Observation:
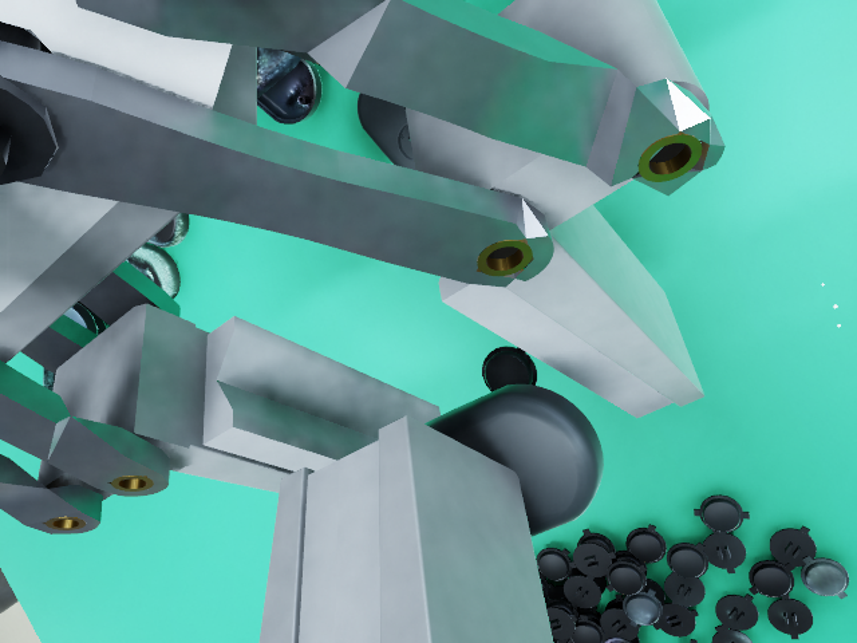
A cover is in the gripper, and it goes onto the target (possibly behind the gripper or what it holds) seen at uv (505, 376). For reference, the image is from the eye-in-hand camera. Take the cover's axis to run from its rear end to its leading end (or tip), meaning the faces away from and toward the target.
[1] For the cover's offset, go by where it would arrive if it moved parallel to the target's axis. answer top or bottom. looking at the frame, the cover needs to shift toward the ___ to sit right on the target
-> top

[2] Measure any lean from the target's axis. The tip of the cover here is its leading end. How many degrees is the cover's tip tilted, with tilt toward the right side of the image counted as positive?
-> 2°

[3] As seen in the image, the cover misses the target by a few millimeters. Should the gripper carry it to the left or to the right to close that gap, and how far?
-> To the left, 5.6 mm

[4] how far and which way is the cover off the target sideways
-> 5.6 mm right
